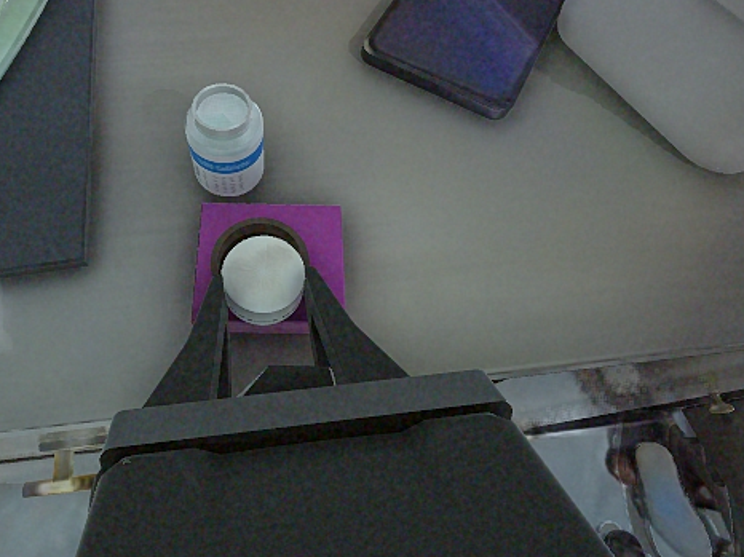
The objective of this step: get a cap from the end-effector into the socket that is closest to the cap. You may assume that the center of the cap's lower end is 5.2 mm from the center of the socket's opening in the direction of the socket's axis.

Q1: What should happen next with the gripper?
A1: Move the cap 11.4 mm away from the camera. Then push it straight in.
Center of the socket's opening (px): [260, 260]
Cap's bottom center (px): [263, 285]
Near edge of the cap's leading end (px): [264, 325]
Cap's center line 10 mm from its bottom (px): [263, 275]
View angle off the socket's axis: 23 deg
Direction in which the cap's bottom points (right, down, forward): [-0.06, 0.42, 0.91]
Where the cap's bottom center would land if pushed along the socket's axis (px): [263, 290]
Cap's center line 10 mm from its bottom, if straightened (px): [262, 274]
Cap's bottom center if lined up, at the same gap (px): [259, 255]
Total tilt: 1 deg
